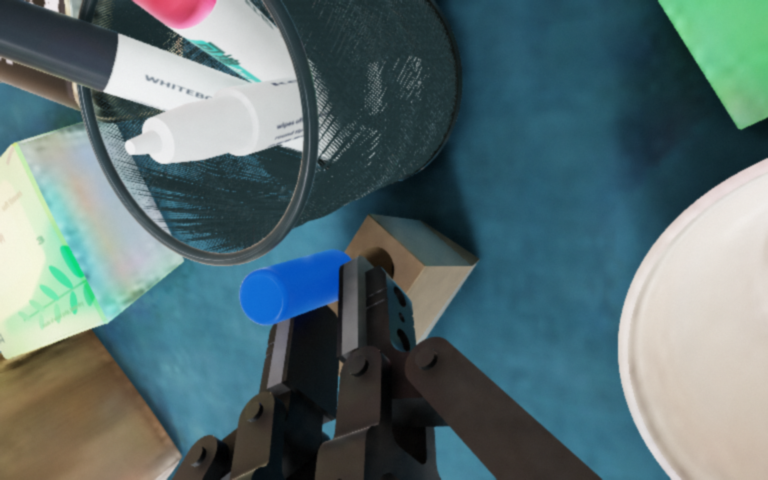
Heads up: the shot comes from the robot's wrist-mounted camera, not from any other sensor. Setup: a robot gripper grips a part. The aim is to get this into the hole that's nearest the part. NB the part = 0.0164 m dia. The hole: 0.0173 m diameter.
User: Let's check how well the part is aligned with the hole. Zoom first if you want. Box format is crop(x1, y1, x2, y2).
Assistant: crop(160, 120, 470, 430)
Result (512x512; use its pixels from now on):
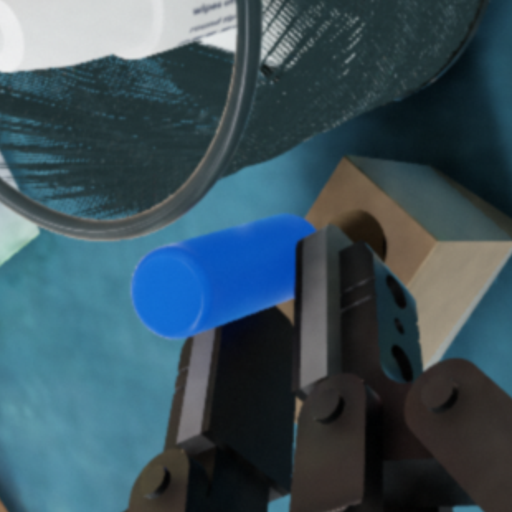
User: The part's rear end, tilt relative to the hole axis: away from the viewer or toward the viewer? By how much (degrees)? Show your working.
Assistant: If it were straight, the part would be seen about 39° from end-on
It's seen about 27° from end-on
Its rear end leans 39 - 27 = 12° toward the viewer, so its leading end points away from the viewer
So: toward, 12°
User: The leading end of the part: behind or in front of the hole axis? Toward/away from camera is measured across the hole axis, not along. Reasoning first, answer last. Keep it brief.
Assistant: Leading end at x=287, y=255, hole at x=353, y=248
Gap along the axis ≈ 26.5 mm
Pushed straight in, it lands at x=363, y=253
Its miss has a component of 10.2 px toward the viewer
Scale that way ≈ 3.79 px/mm
Offset = 10.2 / 3.79 = 2.7 mm
So: in front
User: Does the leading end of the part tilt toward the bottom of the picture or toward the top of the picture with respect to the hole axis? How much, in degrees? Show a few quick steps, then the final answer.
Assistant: Leading end at x=287, y=255
30 mm back along its center line: x=207, y=281
If it were straight, that would be at x=174, y=257
The difference has a component of 23.5 px toward the bottom of the picture
At about 6.07 px/mm, that's 23.5 / 6.07 = 3.9 mm
Its rear end leans asin(3.9 / 30) = 7° that way, so its leading end points toward the top of the picture
So: up, 7°
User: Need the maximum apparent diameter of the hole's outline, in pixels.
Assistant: 79 px
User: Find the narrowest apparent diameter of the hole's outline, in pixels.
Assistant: 65 px
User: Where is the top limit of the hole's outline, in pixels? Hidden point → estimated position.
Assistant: x=352, y=208
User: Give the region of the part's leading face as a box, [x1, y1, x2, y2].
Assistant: [249, 213, 326, 297]
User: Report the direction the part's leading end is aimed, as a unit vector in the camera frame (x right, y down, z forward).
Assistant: [0.35, -0.08, 0.93]
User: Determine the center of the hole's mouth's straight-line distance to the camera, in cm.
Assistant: 20.5 cm
